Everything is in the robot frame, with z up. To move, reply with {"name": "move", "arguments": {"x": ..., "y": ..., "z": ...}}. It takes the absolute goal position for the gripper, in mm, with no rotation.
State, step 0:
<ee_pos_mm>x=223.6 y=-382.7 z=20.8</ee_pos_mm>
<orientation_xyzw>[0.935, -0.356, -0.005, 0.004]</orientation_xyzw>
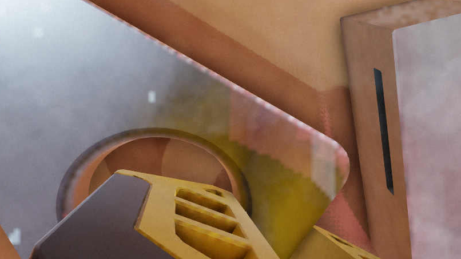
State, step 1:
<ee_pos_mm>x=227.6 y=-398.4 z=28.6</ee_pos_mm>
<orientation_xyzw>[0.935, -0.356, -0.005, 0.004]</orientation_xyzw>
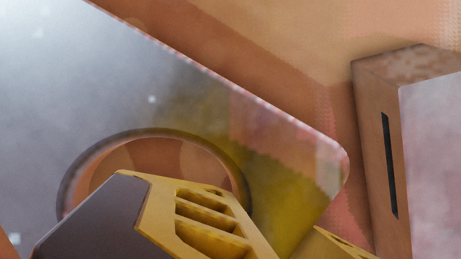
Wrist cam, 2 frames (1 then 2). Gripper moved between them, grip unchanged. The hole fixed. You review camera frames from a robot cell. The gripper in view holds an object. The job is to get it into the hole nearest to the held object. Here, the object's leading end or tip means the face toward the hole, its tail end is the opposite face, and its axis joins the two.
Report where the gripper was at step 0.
x=223.6 y=-382.7 z=20.8

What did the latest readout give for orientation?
[0.935, -0.356, -0.005, 0.004]

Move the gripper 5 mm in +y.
{"name": "move", "arguments": {"x": 227.6, "y": -393.4, "z": 28.6}}
